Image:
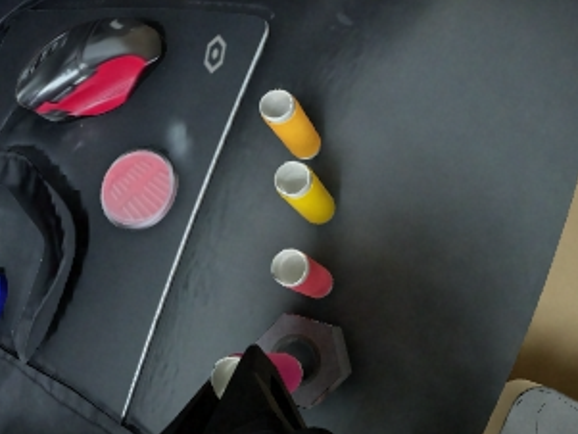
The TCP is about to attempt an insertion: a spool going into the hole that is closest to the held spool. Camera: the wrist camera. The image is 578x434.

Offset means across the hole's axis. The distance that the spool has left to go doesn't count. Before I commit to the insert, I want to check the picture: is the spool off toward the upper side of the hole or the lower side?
It's off toward the lower side in the picture.
